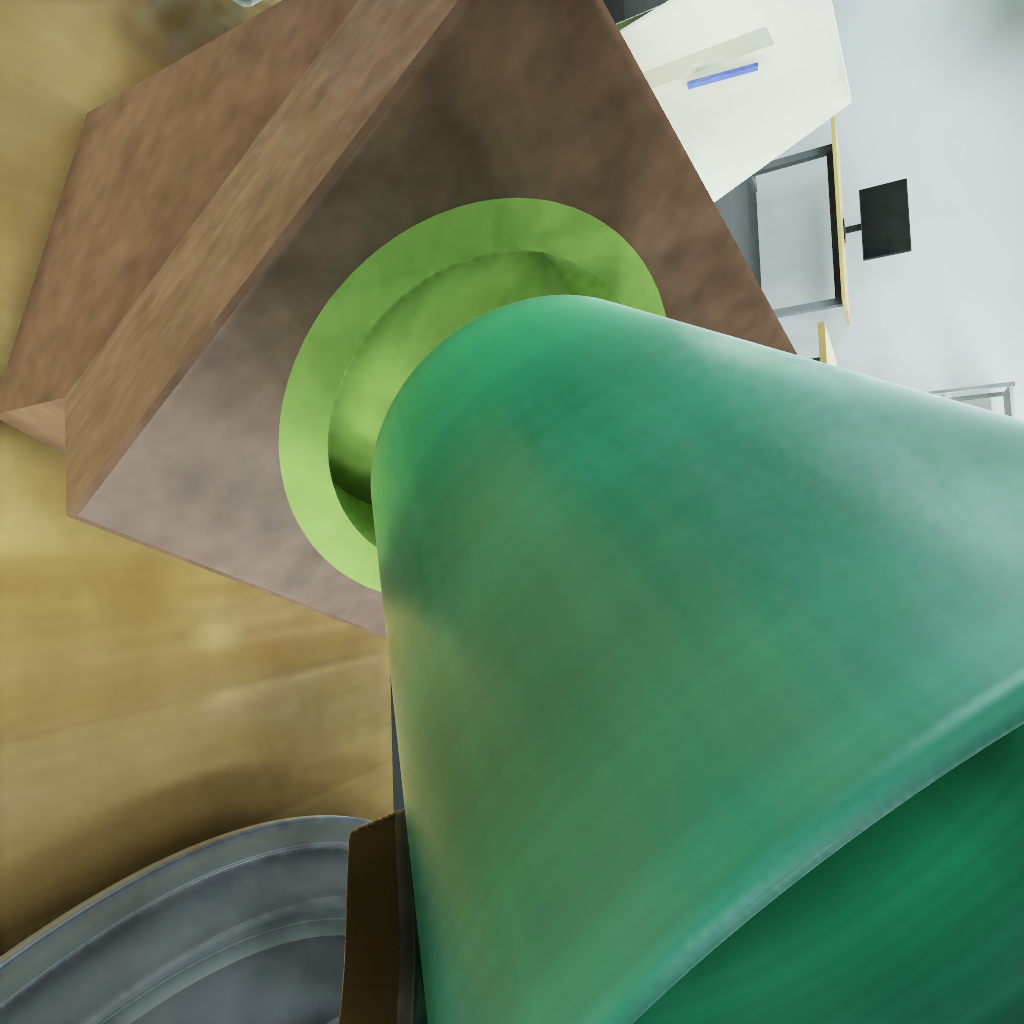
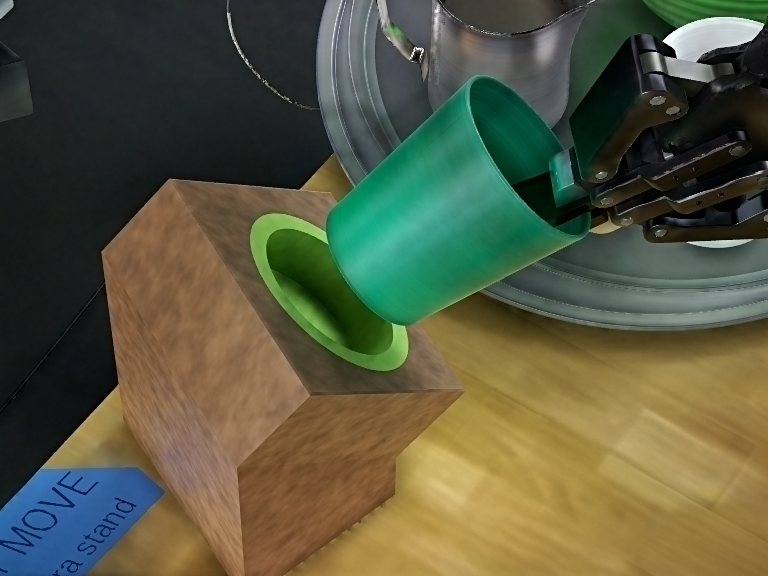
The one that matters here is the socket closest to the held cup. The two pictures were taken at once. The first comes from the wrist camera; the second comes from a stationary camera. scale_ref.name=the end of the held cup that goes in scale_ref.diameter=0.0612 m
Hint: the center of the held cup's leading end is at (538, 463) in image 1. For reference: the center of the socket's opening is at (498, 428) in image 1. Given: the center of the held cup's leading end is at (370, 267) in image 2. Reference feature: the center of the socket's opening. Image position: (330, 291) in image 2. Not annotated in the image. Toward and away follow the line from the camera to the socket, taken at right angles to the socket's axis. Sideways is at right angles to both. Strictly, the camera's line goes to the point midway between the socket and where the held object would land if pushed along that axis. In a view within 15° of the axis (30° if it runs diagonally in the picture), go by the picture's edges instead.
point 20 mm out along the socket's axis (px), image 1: (551, 478)
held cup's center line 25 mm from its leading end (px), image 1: (606, 545)
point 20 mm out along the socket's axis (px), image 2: (362, 259)
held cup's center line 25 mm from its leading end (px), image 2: (417, 234)
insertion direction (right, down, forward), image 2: [-0.64, 0.64, 0.42]
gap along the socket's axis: 21 mm
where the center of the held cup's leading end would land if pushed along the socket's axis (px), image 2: (336, 301)
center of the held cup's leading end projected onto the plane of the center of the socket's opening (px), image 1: (482, 411)
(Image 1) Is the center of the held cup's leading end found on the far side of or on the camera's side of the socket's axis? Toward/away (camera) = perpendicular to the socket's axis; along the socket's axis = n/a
camera's side
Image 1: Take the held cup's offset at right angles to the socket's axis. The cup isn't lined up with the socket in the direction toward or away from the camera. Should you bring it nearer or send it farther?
Farther
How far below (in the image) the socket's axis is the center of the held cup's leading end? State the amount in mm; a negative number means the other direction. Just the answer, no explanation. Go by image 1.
0
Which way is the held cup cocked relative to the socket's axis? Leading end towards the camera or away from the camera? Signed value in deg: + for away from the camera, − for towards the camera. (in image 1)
8
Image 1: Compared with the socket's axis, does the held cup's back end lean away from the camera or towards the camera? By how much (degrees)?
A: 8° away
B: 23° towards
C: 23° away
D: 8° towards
D
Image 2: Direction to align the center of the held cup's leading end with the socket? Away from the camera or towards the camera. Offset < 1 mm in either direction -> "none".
away
